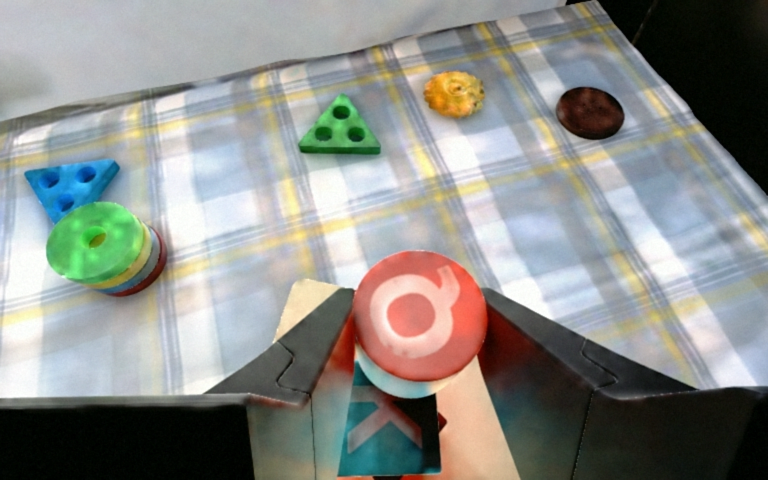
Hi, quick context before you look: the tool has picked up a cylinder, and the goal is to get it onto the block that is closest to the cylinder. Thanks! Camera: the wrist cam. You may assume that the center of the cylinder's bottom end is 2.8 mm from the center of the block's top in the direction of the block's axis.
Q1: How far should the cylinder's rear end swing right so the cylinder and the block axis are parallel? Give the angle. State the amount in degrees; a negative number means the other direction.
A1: -1

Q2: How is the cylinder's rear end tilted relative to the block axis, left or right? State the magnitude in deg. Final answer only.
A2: 1 degree right

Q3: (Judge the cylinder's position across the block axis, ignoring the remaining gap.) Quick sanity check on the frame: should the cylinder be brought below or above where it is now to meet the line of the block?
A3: Below

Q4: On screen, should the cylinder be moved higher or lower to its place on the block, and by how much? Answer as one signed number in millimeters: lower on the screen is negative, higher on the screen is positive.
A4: -18.8 mm

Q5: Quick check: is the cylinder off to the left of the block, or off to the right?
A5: It's off to the right.

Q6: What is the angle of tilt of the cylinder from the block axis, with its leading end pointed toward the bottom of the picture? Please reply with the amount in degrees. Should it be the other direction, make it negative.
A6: 0
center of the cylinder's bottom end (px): [409, 341]
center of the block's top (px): [384, 413]
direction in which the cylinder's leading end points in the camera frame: [-0.04, 0.45, 0.89]
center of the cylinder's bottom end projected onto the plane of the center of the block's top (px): [408, 343]
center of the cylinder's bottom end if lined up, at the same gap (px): [384, 412]
